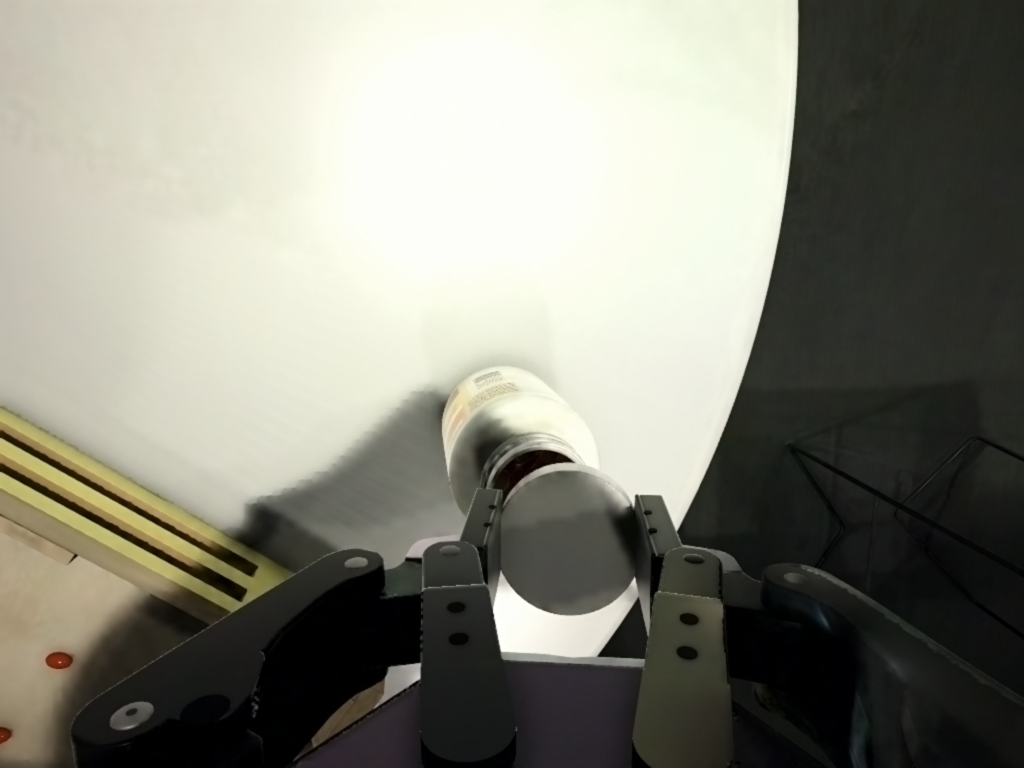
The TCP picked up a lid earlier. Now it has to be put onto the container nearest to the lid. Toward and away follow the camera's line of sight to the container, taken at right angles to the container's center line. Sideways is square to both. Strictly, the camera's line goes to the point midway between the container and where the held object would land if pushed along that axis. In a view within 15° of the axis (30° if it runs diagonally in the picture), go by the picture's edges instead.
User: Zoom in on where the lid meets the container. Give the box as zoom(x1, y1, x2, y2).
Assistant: zoom(430, 360, 730, 660)
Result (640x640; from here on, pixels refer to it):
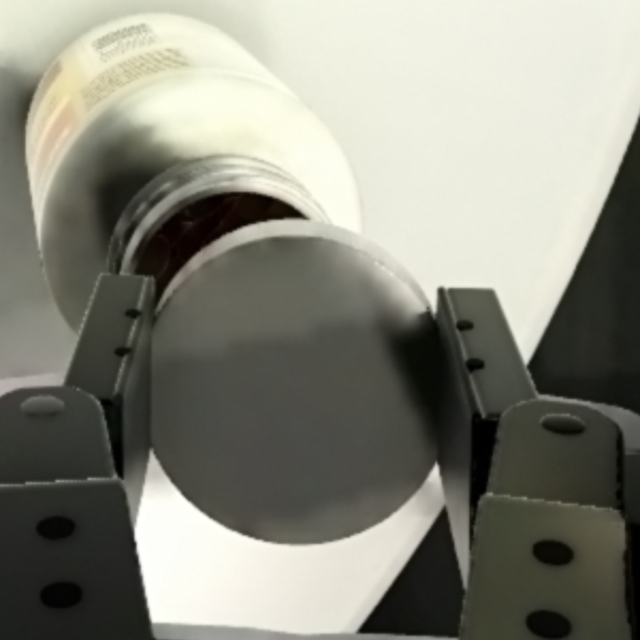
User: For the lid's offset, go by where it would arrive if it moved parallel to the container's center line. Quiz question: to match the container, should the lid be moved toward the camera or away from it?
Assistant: Toward it
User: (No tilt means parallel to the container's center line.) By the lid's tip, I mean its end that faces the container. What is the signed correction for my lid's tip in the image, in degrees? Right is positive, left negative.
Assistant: -7°
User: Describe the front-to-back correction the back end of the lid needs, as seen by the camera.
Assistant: Leaning away from the camera
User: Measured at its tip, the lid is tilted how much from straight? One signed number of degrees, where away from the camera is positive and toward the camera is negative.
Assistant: +15°
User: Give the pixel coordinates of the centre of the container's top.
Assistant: (235, 289)
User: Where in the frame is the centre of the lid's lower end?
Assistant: (294, 367)
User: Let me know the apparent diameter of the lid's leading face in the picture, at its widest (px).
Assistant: 302 px
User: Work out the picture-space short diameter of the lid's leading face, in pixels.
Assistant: 294 px
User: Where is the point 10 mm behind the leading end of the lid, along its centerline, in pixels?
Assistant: (294, 388)
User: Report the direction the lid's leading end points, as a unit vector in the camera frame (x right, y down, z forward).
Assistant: [0.08, -0.04, 1.00]
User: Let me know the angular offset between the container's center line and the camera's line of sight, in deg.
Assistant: 24°
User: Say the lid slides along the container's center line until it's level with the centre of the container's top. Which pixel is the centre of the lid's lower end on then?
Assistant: (249, 289)
